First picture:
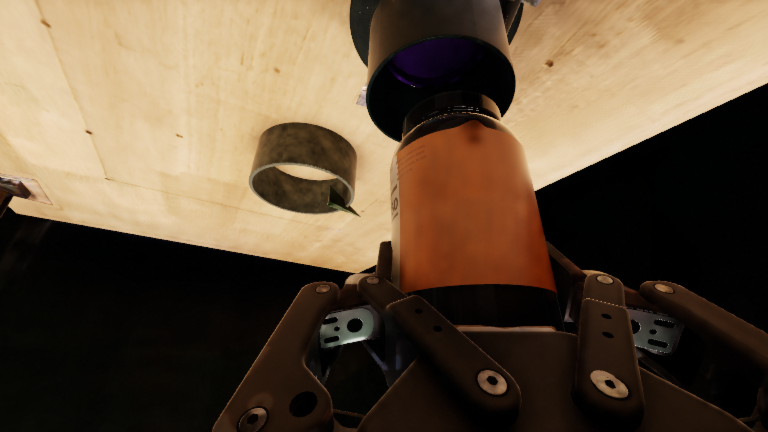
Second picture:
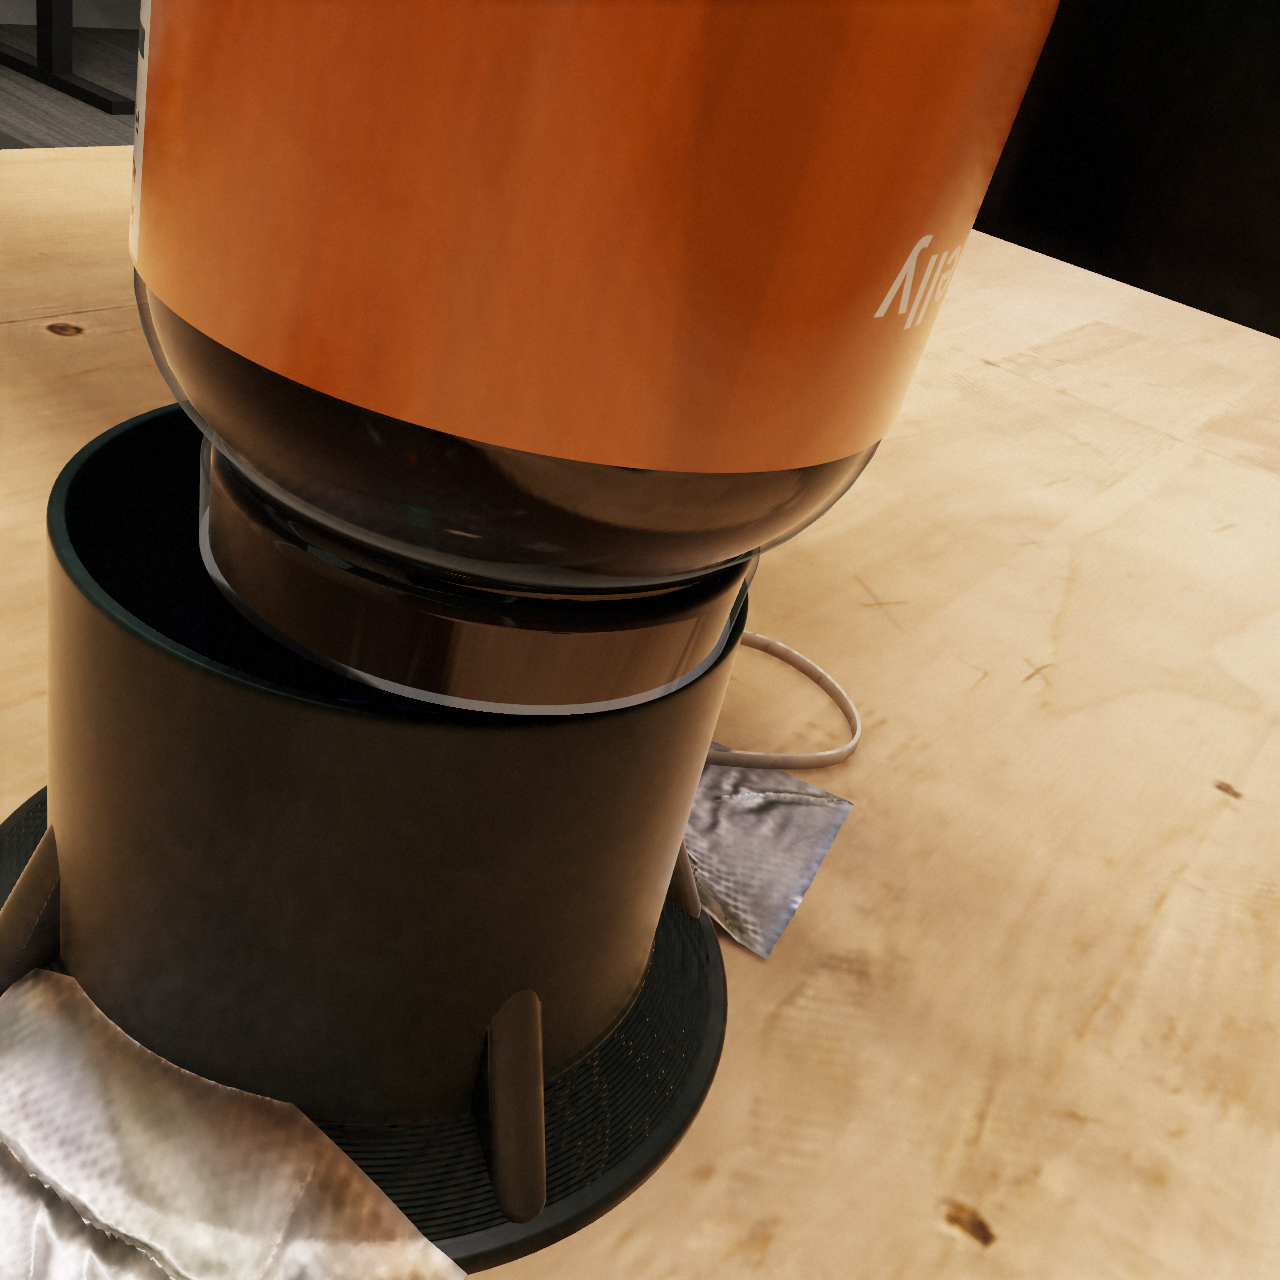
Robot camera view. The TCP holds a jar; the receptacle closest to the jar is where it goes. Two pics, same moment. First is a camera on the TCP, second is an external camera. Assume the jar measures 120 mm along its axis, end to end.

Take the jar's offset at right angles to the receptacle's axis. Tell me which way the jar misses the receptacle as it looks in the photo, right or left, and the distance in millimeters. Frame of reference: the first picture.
Right, 5.5 millimeters
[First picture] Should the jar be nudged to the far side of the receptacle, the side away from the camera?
No
